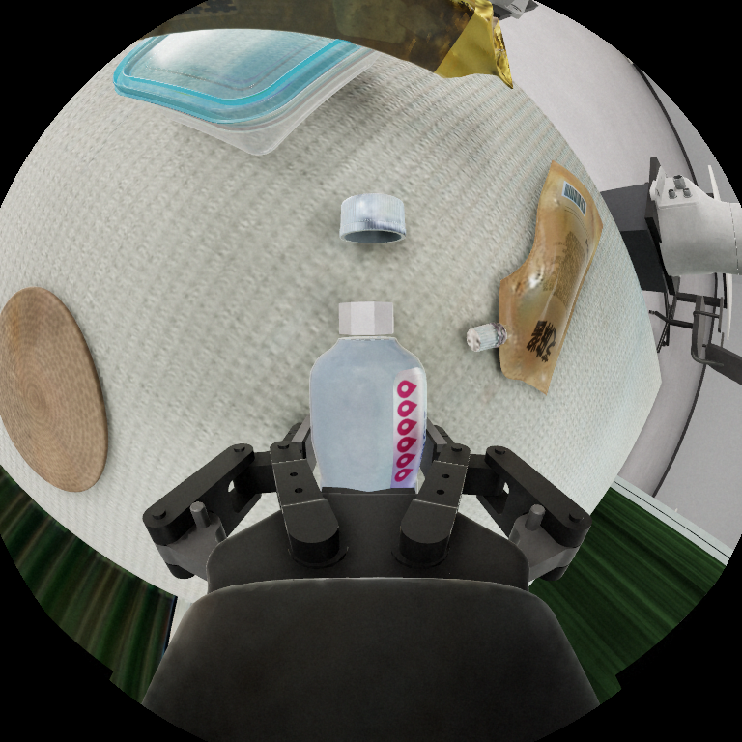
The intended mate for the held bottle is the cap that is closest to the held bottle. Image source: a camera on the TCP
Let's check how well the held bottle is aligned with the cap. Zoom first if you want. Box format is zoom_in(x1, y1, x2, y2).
zoom_in(210, 140, 570, 500)
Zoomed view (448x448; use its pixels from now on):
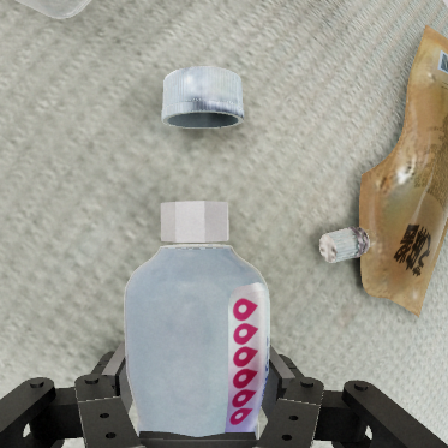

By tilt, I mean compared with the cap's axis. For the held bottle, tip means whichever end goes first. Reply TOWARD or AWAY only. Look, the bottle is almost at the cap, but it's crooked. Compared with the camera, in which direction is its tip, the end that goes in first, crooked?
AWAY

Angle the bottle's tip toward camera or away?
toward
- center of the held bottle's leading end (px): [195, 202]
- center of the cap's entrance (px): [202, 120]
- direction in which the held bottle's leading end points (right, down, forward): [0.00, -0.98, -0.20]
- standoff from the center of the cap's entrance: 31 mm
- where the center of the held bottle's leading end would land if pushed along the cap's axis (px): [195, 118]
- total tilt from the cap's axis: 3°
